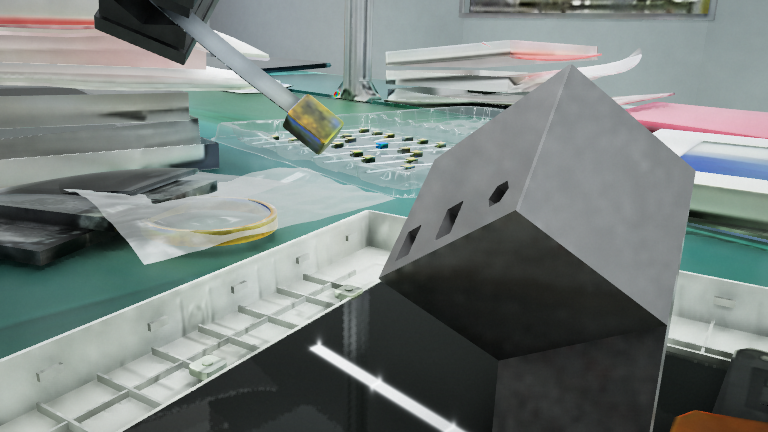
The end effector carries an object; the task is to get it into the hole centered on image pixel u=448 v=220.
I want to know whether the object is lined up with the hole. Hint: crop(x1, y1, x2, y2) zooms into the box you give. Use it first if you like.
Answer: crop(210, 0, 510, 300)
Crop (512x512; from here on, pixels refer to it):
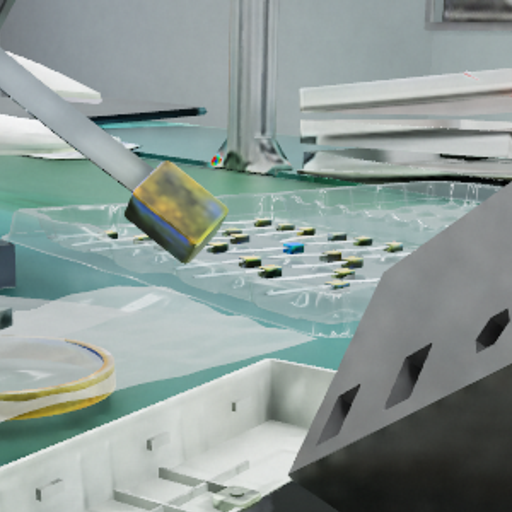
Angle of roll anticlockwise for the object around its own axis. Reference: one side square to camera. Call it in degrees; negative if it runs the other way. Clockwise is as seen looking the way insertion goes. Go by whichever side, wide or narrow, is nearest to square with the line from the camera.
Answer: 34
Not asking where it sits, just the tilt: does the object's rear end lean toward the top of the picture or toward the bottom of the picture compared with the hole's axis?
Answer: up
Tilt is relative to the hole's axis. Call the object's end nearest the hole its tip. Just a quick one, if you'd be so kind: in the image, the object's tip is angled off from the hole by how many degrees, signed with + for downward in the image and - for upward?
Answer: +3°
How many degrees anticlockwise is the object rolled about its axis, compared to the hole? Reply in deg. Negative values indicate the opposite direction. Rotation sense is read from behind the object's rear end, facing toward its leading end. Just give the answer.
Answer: -1
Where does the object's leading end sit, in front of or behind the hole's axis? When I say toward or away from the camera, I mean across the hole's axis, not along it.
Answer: behind
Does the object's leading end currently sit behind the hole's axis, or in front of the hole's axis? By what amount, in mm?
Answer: 8.6 mm behind
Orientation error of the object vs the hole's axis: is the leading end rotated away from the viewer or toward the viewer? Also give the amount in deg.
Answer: 13° toward
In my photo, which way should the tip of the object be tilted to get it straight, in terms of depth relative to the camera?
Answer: Away from the camera
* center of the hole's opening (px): (407, 376)
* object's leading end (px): (209, 238)
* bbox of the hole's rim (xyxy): [381, 341, 433, 412]
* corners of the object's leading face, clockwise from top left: (232, 209), (220, 229), (186, 266), (196, 247)
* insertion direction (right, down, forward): [0.79, 0.56, 0.25]
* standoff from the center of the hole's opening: 32.4 mm
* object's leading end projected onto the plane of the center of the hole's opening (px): (389, 369)
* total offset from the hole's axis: 8.7 mm
